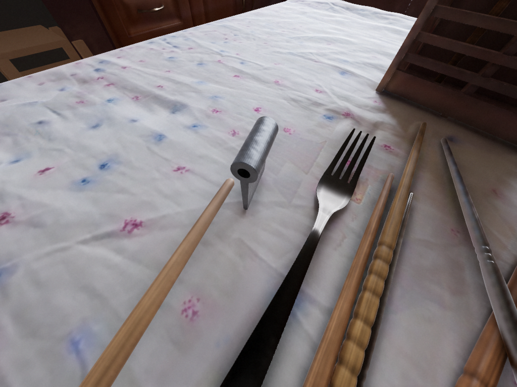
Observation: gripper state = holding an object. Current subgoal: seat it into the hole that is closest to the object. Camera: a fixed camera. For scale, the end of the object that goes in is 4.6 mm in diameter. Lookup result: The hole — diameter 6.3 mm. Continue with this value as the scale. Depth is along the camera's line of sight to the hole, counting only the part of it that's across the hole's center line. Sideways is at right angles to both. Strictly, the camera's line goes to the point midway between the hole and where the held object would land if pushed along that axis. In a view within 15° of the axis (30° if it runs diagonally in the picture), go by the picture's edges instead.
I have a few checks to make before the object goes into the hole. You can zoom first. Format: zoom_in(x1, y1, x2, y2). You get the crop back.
zoom_in(170, 130, 300, 260)
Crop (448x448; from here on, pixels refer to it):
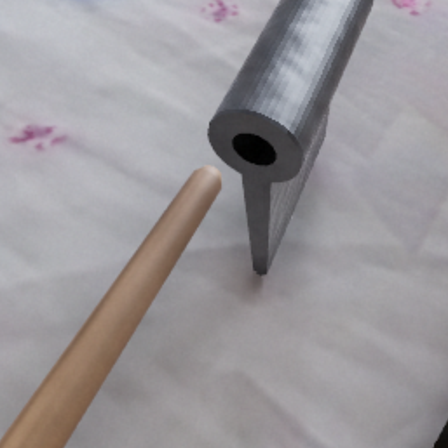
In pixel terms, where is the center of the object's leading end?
(212, 171)
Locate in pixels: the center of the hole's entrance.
(254, 149)
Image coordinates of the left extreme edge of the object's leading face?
(198, 163)
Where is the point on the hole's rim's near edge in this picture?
(261, 137)
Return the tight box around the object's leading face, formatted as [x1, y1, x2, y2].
[197, 160, 227, 183]
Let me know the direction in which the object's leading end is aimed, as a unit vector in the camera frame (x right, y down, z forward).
[0.39, -0.76, 0.52]
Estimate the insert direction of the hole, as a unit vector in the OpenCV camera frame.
[0.32, -0.79, 0.53]
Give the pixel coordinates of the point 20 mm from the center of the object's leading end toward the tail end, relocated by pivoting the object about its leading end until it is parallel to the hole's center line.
(134, 317)
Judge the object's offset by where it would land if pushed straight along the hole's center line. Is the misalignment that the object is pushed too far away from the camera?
No
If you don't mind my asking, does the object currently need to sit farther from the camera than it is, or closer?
farther
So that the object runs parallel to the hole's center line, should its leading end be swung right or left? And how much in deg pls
4° left
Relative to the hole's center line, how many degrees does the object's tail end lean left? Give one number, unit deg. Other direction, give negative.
4
